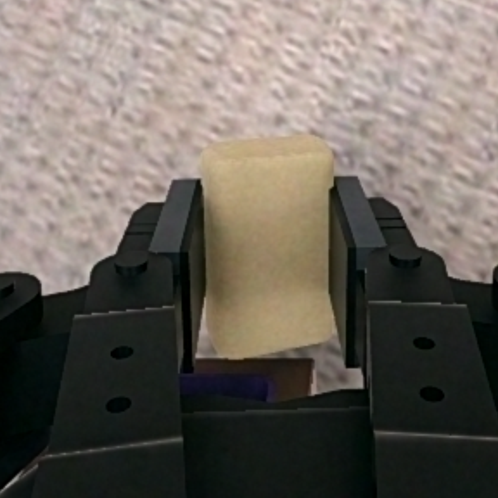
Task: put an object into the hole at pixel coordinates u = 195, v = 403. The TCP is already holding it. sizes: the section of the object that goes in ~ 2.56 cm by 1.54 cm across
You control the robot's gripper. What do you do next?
Tilt the object's rear end 3° to the left, pivoting on its leading end. Roll it 23° clockwise, as seen from its rear end. Shift the object 16.1 mm to the left and 10.8 mm toward the viewer. Then push it straight in.
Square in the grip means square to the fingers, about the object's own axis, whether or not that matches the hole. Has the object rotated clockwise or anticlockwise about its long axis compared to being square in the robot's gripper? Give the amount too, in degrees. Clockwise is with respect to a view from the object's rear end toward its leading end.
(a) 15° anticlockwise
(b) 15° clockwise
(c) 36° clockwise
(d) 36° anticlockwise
a
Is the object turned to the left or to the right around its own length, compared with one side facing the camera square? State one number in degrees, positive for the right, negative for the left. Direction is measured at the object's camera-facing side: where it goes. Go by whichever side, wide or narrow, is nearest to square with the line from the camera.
16
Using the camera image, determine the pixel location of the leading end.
(269, 335)
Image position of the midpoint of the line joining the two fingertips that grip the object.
(266, 233)
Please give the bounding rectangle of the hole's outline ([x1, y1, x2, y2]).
[119, 376, 268, 433]
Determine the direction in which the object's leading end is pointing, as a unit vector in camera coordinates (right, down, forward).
[0.00, 0.98, 0.22]
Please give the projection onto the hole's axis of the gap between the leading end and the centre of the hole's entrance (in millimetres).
6.2 mm
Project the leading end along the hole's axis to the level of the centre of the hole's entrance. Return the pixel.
(271, 361)
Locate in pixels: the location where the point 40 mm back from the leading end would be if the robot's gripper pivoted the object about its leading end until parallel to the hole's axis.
(256, 153)
